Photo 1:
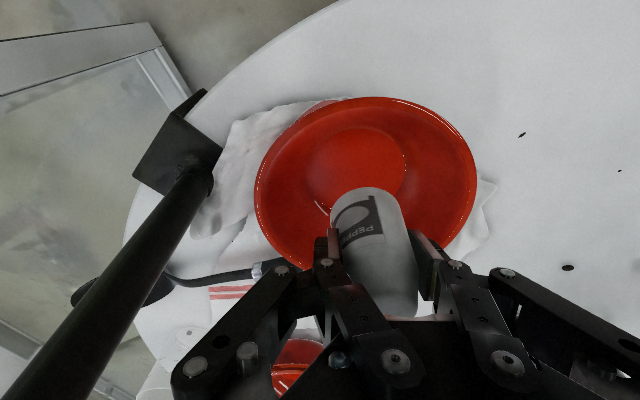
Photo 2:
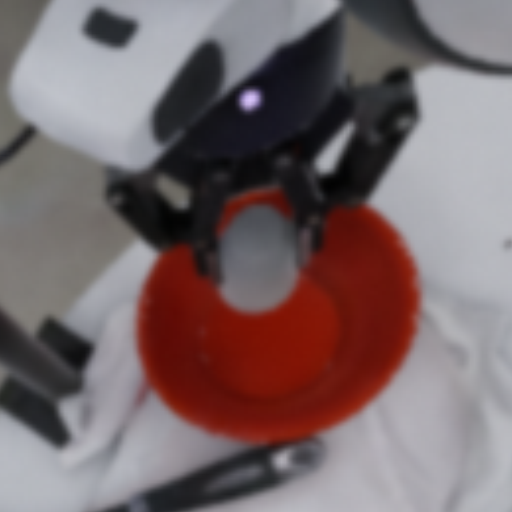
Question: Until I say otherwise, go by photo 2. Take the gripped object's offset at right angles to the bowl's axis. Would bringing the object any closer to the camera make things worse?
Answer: No
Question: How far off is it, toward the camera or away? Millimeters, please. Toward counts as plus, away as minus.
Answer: -15.4 mm
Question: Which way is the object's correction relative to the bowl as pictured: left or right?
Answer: Right
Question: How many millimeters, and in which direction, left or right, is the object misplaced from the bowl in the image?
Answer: 4.9 mm, left
